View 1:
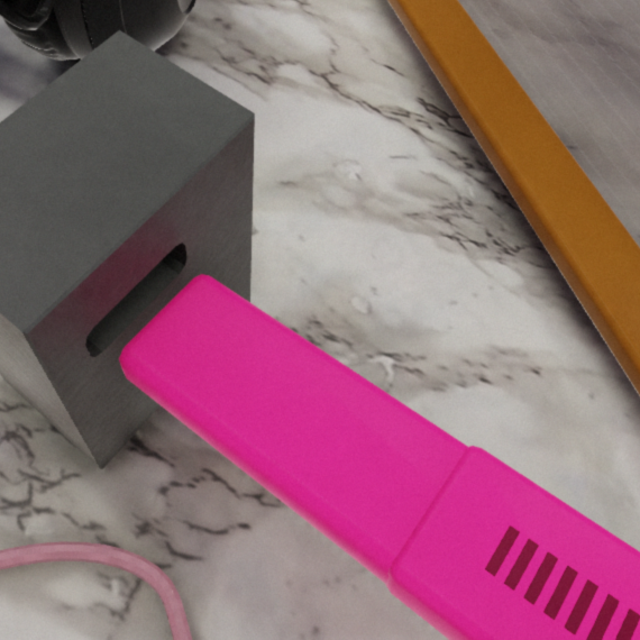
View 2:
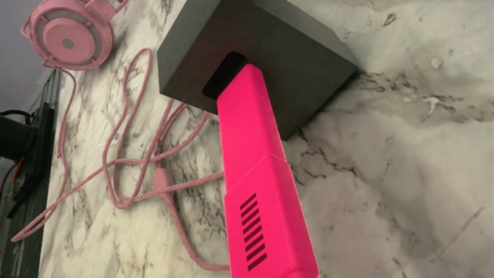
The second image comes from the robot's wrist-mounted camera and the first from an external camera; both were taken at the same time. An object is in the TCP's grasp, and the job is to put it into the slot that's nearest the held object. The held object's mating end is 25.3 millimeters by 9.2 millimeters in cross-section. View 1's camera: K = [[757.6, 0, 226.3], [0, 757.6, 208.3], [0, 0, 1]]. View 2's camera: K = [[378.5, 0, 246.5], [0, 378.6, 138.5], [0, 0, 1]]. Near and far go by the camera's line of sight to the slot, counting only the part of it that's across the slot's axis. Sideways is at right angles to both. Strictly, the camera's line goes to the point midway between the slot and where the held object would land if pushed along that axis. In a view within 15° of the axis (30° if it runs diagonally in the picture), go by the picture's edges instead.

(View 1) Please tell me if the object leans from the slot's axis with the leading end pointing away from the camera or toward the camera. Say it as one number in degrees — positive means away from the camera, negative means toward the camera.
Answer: 6

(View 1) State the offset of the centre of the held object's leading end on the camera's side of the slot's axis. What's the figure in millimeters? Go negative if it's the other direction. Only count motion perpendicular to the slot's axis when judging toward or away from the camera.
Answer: -6

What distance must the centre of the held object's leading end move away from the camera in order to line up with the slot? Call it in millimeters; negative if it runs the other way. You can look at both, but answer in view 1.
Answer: -6

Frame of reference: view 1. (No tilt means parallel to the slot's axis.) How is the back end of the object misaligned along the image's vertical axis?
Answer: Tilted up

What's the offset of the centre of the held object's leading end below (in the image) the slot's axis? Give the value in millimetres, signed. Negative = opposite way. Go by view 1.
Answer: 0

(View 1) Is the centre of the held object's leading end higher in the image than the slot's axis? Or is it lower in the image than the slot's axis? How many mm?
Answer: 0 mm

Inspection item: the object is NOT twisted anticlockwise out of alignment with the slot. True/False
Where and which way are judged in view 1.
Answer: True

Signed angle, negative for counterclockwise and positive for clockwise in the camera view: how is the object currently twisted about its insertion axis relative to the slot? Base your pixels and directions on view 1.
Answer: 4°

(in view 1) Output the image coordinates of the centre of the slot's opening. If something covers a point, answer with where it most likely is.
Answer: (139, 299)

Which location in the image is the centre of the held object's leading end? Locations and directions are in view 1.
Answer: (160, 319)

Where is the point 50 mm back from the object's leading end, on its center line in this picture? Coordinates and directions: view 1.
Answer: (379, 477)

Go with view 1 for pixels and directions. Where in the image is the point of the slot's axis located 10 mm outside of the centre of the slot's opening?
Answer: (178, 330)

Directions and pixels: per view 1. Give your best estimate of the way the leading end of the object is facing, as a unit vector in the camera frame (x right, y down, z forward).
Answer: [-0.77, -0.46, 0.45]

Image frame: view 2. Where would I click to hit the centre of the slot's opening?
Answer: (224, 76)

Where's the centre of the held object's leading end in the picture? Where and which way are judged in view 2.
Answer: (238, 84)

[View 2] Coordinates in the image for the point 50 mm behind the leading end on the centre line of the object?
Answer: (252, 161)

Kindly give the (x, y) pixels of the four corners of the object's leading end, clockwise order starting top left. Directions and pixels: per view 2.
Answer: (247, 60), (262, 69), (229, 106), (215, 98)

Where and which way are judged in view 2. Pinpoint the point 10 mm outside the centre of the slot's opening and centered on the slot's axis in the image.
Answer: (228, 90)

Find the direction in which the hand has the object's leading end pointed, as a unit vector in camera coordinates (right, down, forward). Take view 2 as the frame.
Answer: [-0.12, -0.66, 0.74]

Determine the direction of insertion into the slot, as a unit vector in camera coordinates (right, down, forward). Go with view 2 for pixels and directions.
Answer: [-0.20, -0.70, 0.68]

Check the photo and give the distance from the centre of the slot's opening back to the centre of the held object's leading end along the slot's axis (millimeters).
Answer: 4 mm

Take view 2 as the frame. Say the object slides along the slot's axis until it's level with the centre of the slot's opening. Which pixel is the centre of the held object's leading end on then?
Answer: (236, 79)

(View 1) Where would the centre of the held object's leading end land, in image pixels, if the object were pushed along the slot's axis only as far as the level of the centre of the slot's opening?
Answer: (147, 308)

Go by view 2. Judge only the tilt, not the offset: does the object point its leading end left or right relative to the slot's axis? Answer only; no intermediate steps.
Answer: right

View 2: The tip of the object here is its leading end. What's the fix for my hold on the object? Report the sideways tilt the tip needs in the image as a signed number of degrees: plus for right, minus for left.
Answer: -4°
